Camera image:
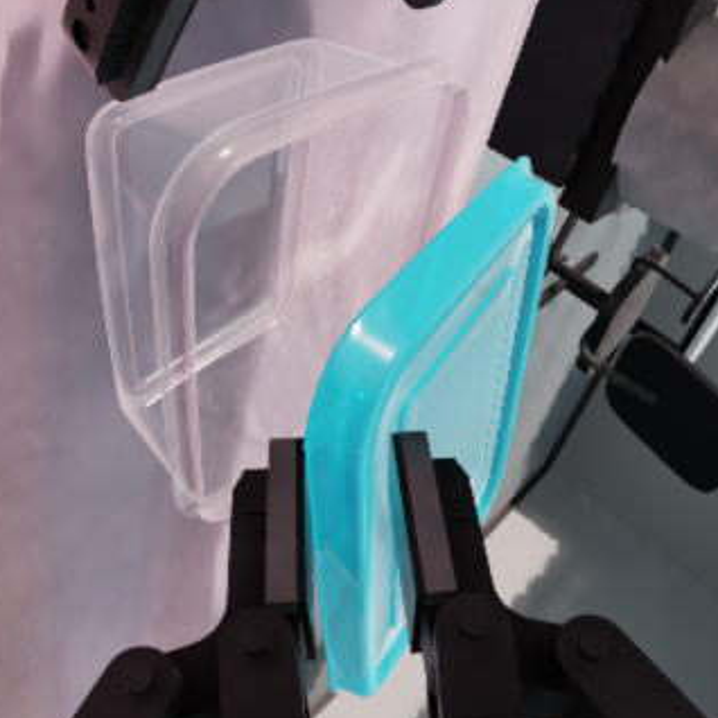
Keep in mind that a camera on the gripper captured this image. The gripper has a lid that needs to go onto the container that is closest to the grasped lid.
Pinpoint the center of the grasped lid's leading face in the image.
(424, 452)

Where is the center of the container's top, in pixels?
(327, 318)

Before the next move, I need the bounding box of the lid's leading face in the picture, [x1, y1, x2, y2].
[295, 141, 533, 712]

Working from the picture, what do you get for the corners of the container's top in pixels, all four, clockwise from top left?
(183, 181), (486, 65), (397, 386), (201, 542)

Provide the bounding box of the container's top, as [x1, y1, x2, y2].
[183, 65, 486, 542]

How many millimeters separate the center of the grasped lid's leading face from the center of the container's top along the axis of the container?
43.1 mm

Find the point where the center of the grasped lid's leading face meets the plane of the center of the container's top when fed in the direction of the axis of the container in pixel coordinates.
(313, 366)

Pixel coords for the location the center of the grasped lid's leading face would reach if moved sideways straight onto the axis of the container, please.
(446, 406)

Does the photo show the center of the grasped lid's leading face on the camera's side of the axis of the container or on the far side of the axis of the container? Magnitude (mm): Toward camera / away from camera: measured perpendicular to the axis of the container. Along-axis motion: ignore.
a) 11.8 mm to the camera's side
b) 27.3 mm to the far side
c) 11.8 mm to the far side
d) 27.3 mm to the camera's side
c

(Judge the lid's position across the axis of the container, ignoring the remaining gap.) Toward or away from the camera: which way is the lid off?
Away from the camera

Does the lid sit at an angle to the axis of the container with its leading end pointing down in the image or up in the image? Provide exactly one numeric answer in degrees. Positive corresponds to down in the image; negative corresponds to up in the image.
14

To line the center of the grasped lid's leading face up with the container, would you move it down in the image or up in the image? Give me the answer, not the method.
Up

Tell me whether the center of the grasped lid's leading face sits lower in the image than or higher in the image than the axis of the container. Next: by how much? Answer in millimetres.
Lower, 13.4 mm

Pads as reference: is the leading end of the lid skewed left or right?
Left
